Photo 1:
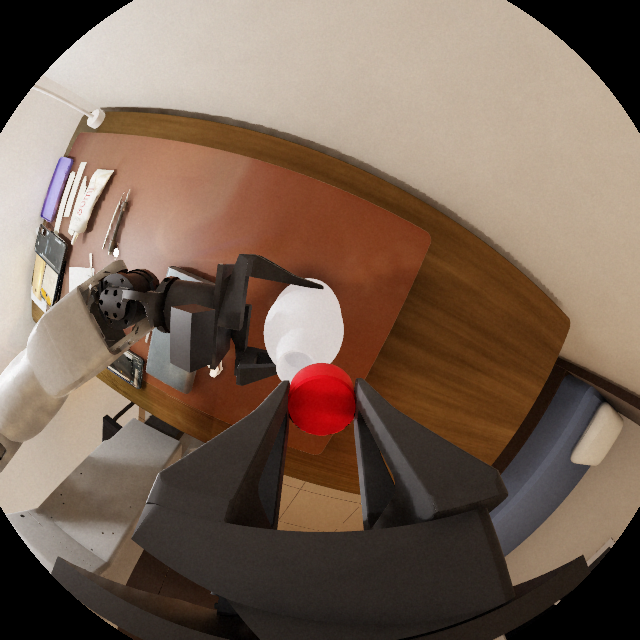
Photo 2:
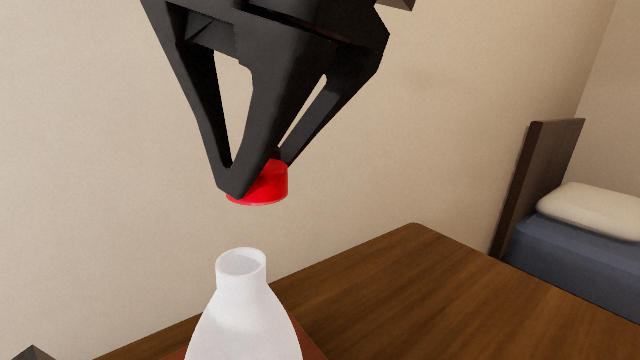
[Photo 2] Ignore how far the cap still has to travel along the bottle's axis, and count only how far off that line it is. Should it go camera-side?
Yes.

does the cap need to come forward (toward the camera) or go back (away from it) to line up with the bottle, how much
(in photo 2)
forward, 11.3 mm

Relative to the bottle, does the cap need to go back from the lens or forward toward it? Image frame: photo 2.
Forward toward the lens, 11.3 mm.

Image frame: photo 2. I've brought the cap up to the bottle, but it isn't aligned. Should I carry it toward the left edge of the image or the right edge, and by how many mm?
The left edge, 9.0 mm

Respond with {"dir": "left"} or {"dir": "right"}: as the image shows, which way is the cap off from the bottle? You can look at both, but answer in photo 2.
{"dir": "right"}
